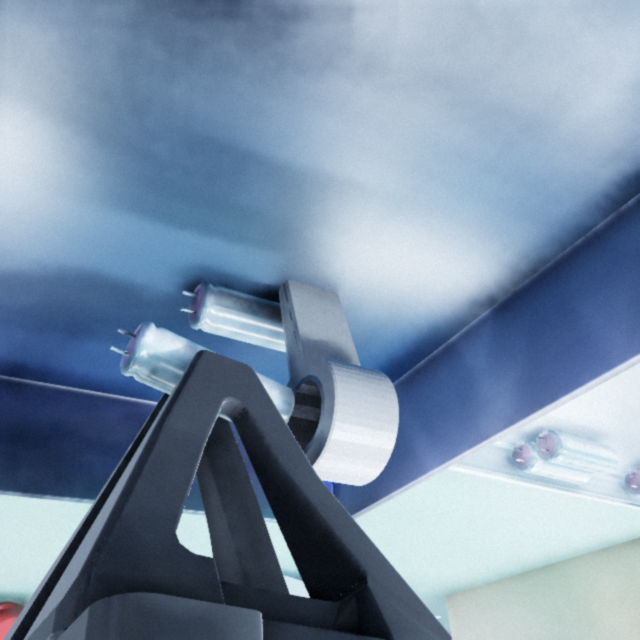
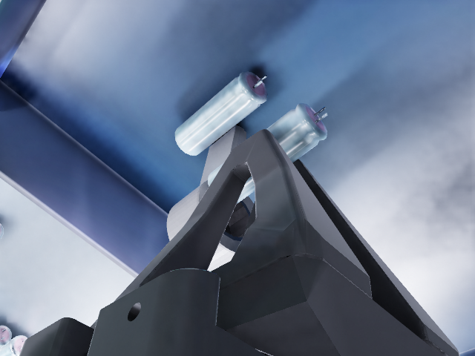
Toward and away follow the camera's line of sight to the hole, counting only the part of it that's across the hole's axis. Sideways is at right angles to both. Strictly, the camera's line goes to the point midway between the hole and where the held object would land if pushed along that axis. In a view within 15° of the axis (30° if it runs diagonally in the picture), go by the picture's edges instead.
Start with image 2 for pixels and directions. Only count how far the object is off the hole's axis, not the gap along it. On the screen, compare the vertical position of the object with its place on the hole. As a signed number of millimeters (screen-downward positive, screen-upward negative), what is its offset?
-8.9 mm

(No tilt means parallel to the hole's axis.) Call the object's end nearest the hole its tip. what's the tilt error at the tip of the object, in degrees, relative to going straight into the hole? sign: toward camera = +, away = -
+12°

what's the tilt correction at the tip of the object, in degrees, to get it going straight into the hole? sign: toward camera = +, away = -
-12°
